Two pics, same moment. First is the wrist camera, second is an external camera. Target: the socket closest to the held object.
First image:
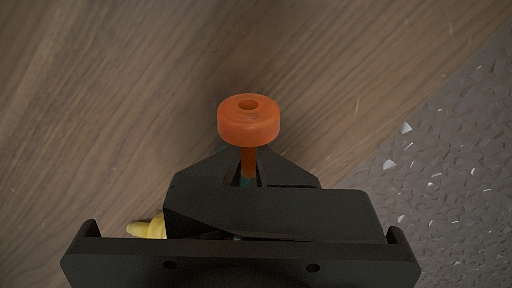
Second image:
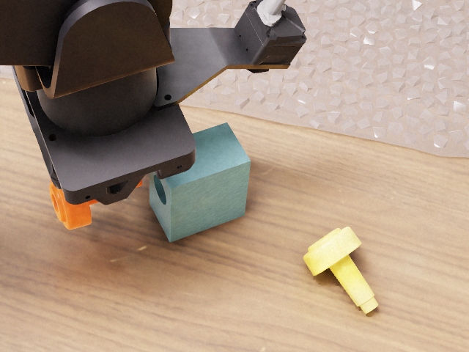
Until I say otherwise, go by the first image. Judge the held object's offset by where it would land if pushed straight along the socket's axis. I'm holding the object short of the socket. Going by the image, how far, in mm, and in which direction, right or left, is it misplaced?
8.1 mm, right
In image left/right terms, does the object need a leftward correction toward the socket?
Yes
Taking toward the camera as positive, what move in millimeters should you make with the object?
-6.4 mm
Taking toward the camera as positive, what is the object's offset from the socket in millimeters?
6.4 mm
